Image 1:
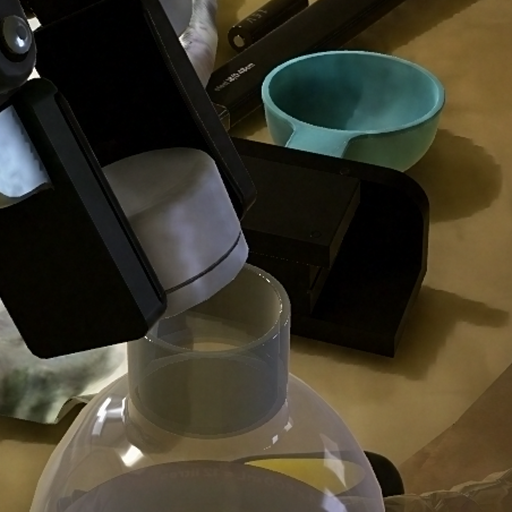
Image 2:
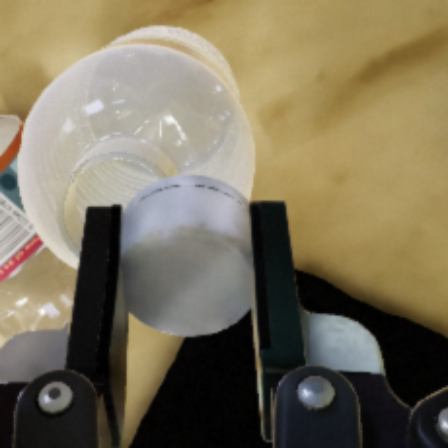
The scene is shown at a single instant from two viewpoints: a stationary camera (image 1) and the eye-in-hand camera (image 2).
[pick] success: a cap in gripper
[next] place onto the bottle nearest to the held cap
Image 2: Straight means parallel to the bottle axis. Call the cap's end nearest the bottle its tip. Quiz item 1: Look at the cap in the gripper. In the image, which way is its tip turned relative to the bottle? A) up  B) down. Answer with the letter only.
A
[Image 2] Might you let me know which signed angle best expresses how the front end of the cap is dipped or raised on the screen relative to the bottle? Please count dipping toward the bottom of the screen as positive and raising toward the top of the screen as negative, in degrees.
-22°
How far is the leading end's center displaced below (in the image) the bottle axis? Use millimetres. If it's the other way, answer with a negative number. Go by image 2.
-0.4
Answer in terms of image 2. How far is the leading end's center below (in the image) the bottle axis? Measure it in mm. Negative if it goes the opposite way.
-0.4
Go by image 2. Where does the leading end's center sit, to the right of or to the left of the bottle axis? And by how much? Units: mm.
right, 15.4 mm
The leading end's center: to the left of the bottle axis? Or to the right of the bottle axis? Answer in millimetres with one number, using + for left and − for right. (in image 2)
-15.4
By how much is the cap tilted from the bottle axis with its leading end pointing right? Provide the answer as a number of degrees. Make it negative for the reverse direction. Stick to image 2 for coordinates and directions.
0
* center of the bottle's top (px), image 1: [208, 303]
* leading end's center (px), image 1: [163, 279]
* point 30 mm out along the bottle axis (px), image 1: [209, 138]
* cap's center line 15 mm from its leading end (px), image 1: [127, 188]
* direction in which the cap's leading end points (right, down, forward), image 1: [0.34, 0.90, 0.28]
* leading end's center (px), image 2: [189, 230]
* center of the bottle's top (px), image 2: [117, 212]
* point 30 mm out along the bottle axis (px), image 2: [100, 255]
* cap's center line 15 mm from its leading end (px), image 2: [187, 283]
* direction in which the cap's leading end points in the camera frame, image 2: [0.03, -0.42, 0.91]
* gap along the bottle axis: 14.6 mm
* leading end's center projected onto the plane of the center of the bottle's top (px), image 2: [190, 211]
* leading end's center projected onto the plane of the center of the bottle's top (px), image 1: [164, 360]
